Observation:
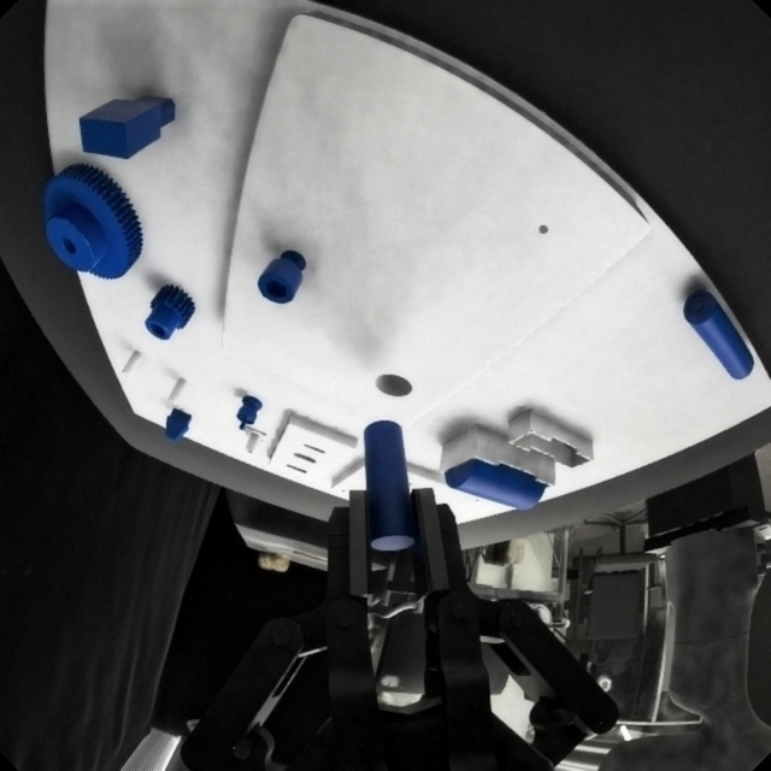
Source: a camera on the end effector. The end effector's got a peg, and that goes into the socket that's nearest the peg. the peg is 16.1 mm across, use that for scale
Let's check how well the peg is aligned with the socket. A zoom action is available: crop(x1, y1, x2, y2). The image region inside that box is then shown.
crop(220, 330, 490, 600)
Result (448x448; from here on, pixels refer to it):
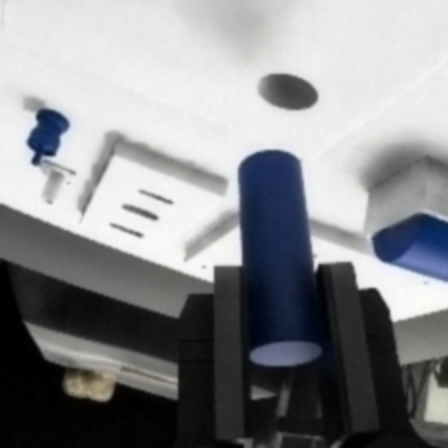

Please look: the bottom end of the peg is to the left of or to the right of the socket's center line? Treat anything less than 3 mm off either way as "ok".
ok

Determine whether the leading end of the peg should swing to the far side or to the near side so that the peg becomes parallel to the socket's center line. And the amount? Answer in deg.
Near side, 13°

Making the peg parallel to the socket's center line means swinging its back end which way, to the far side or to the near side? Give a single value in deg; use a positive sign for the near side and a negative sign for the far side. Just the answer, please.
-13

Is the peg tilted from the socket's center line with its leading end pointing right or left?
Left

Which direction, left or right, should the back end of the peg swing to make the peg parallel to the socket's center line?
Left

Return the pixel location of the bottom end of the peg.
x=269, y=168

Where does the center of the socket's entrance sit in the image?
x=286, y=92

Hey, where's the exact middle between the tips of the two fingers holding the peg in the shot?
x=281, y=311

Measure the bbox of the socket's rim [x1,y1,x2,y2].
[256, 74, 317, 110]

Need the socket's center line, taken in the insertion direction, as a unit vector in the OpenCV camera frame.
[0.20, -0.81, 0.54]

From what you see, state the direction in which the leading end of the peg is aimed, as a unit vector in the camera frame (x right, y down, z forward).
[-0.07, -0.71, 0.70]

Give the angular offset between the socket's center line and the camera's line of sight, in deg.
57°

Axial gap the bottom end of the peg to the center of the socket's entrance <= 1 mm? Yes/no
No

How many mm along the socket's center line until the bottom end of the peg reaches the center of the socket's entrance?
23.1 mm

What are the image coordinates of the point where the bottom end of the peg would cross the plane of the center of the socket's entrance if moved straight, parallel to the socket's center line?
x=287, y=93

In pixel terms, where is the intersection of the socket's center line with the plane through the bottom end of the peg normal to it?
x=269, y=168
